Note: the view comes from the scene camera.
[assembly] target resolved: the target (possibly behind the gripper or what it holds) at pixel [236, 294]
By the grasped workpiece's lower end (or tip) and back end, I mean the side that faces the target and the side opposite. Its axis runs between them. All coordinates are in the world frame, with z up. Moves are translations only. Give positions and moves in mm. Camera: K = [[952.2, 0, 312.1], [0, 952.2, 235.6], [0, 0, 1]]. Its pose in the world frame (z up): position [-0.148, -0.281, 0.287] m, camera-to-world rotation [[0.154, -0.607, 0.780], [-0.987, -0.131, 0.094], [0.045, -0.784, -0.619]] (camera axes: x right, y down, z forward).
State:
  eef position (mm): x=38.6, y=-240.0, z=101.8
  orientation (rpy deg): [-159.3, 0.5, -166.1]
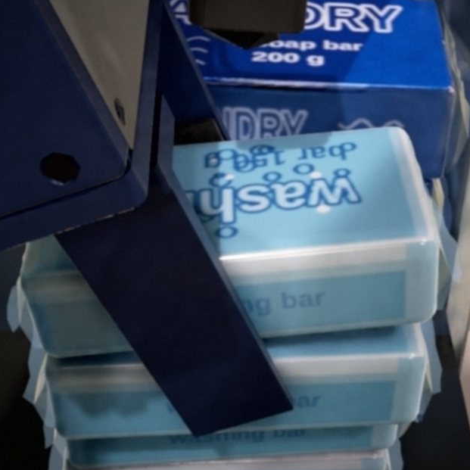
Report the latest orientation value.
[-159.3, 0.5, -166.1]
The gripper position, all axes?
x=38.6, y=-240.0, z=101.8
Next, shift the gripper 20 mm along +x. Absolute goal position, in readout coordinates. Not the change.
x=58.6, y=-240.0, z=101.8
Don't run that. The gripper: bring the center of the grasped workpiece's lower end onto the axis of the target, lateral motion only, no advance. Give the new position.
x=38.8, y=-239.2, z=101.8
